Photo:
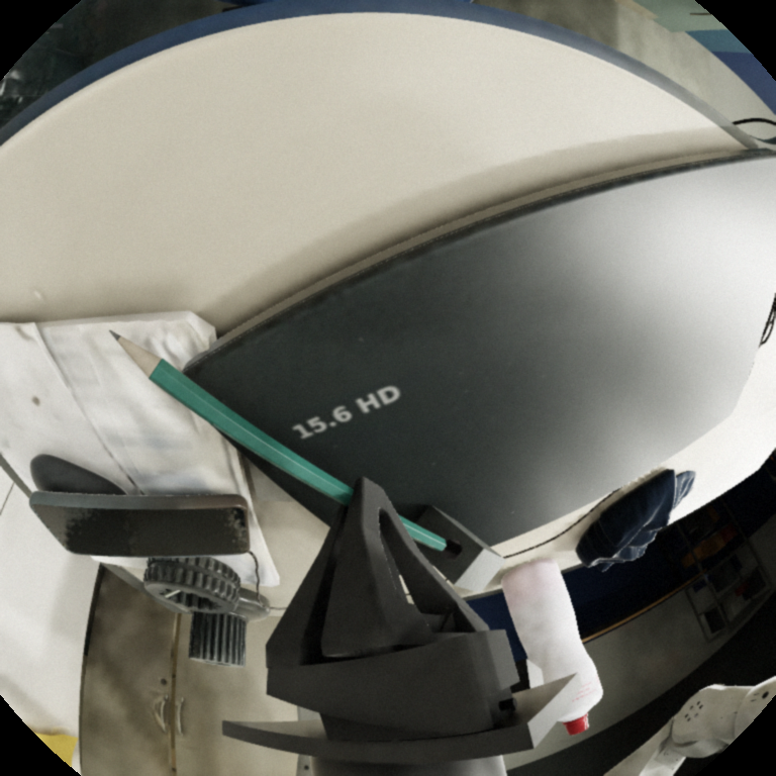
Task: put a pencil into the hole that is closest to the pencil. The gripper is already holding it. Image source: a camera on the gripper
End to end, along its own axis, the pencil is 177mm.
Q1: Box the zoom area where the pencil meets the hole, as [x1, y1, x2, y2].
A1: [380, 480, 490, 590]
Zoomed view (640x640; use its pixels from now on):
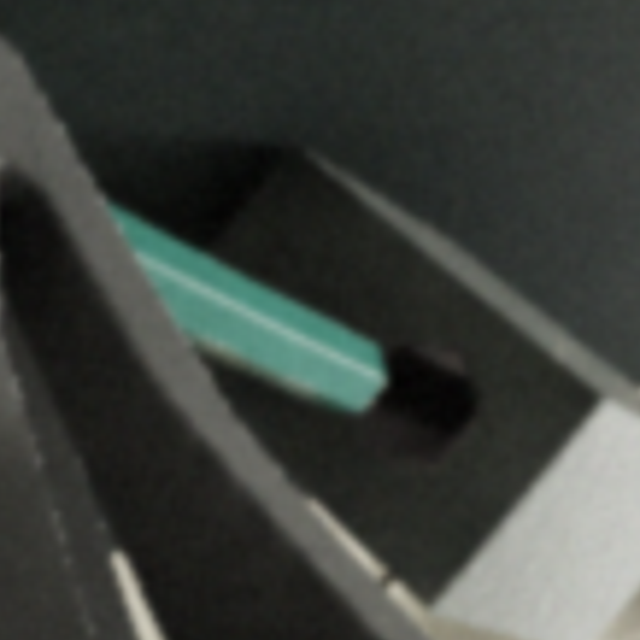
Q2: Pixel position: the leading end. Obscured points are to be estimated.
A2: (356, 379)
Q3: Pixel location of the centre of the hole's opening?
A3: (417, 403)
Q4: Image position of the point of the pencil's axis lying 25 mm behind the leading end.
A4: (211, 308)
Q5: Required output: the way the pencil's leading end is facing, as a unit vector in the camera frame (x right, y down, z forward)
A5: [0.60, 0.57, 0.56]
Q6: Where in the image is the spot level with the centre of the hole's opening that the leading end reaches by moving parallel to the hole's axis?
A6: (401, 399)
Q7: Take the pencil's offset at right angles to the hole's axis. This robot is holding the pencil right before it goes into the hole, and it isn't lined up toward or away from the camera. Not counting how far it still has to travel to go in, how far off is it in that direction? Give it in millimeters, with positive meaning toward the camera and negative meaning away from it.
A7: -1.9 mm
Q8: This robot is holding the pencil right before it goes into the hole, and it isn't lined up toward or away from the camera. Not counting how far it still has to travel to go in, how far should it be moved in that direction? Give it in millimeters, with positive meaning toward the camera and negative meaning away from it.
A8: +1.9 mm
